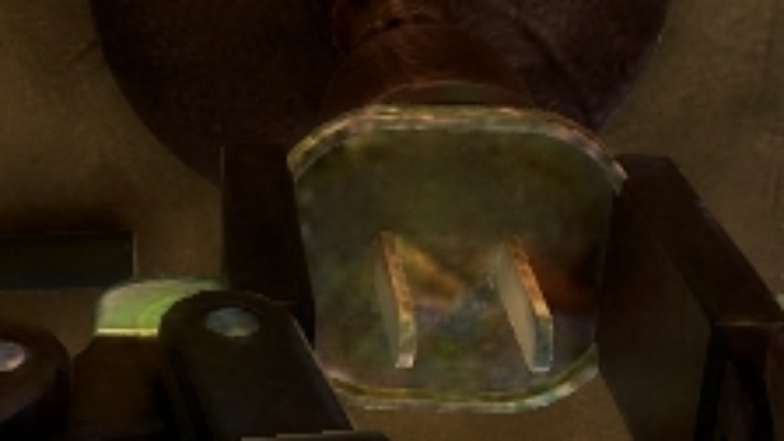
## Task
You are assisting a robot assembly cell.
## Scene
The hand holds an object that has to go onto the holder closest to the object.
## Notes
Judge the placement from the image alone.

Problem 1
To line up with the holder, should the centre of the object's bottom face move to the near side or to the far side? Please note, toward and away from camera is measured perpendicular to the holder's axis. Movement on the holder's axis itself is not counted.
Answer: far side
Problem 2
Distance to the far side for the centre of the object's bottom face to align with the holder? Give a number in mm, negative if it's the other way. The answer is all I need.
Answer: 1.5
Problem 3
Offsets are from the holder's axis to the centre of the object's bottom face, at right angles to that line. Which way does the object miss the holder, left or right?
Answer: left
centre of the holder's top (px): [450, 207]
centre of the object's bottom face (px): [443, 254]
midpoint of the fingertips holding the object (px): [436, 231]
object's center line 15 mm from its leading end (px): [468, 329]
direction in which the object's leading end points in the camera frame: [0.07, -0.34, 0.94]
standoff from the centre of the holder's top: 12.4 mm
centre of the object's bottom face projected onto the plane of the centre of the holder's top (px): [427, 201]
